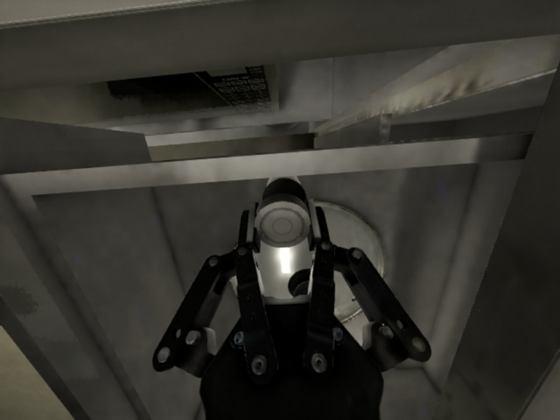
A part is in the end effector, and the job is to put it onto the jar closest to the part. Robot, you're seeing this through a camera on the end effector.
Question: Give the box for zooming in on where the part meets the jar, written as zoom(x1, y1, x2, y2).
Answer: zoom(220, 150, 340, 270)
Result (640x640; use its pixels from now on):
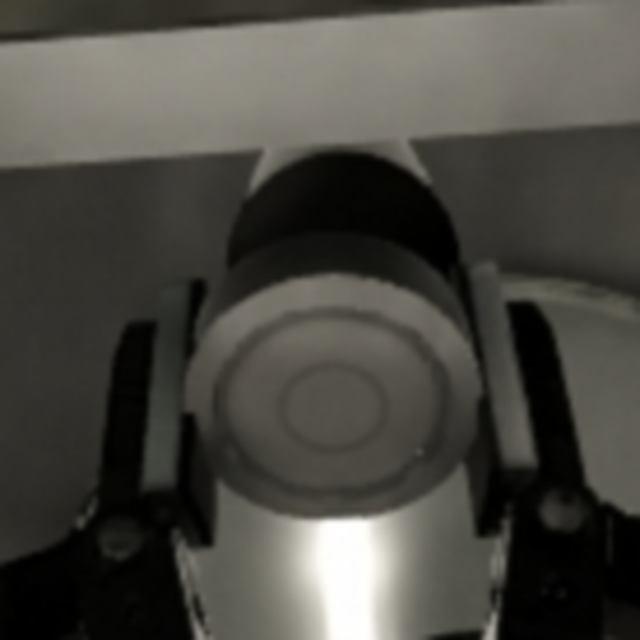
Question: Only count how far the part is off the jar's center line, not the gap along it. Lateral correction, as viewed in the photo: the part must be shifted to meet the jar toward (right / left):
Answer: Right
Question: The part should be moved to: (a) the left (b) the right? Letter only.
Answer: b
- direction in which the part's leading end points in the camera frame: [0.00, -0.51, 0.86]
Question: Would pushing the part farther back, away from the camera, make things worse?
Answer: Yes
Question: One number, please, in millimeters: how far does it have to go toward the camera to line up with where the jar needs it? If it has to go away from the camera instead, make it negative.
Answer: +5.6 mm
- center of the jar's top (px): [343, 268]
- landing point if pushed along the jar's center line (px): [331, 300]
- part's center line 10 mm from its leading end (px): [332, 397]
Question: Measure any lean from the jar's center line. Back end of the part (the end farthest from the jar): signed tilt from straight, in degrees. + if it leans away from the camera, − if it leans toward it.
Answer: 12°
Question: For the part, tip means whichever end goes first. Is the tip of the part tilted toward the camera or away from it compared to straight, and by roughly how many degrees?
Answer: Toward the camera, 12°
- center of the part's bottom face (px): [331, 357]
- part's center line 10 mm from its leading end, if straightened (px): [331, 384]
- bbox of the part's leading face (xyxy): [193, 231, 470, 465]
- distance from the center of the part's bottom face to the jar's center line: 6.0 mm
